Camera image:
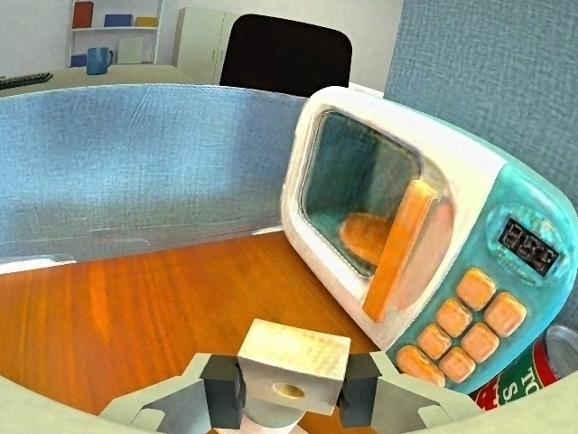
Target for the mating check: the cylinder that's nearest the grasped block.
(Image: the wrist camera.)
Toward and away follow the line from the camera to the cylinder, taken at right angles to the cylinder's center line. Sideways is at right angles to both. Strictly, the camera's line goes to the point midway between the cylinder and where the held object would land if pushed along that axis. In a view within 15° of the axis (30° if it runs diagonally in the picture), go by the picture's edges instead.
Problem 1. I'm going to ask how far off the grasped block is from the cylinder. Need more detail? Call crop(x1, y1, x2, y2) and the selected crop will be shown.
crop(190, 254, 370, 434)
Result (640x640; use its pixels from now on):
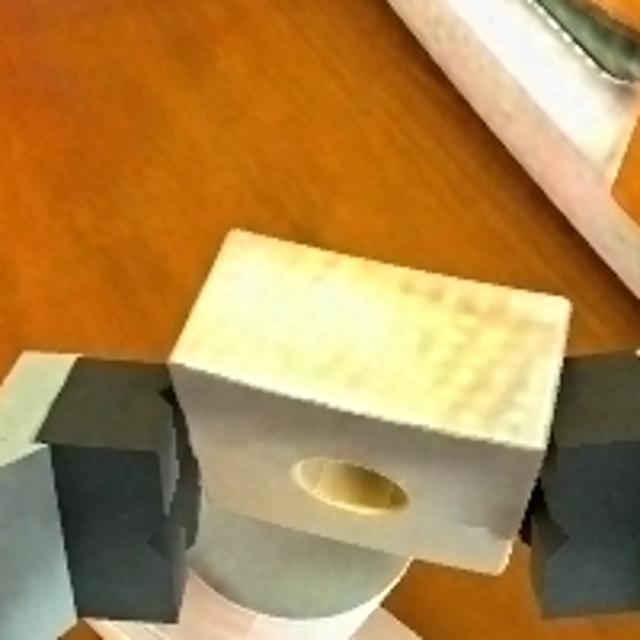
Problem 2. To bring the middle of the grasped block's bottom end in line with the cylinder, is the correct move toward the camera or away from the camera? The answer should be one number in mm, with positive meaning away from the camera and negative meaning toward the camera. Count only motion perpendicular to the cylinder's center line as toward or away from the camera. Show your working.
Leading end at [370, 482], cylinder at [294, 500]
Gap along the axis ≈ 12.5 mm
Pushed straight on, it lands at [345, 525]
Its miss has a component of 0.7 px toward the camera
Scale that way ≈ 8.03 px/mm
Offset = 0.7 / 8.03 = 0.1 mm
Final answer: +0.1
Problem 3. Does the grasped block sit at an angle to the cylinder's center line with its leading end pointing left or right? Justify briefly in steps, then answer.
Leading end at [370, 482]
20 mm back along its center line: [373, 388]
If it were straight, that would be at [423, 392]
The difference has a component of 46.6 px left
At about 11.81 px/mm, that's 46.6 / 11.81 = 3.9 mm
Its top leans asin(3.9 / 20) = 11° that way, so its leading end points right
Final answer: right
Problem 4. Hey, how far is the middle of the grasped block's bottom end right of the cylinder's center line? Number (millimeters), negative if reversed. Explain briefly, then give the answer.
Leading end at [370, 482], cylinder at [294, 500]
Gap along the axis ≈ 12.5 mm
Pushed straight on, it lands at [345, 525]
Its miss has a component of 56.5 px right
Scale that way ≈ 9.16 px/mm
Offset = 56.5 / 9.16 = 6.2 mm
Final answer: +6.2
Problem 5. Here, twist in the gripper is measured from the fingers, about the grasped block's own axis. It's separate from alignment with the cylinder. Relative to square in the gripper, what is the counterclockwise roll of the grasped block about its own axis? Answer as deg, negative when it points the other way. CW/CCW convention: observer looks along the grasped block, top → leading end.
-16
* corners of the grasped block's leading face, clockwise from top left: [253, 389], [529, 451], [502, 578], [205, 505]
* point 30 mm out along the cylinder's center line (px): [352, 374]
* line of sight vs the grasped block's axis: 24°
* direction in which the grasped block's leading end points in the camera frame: [0.00, 0.85, 0.53]
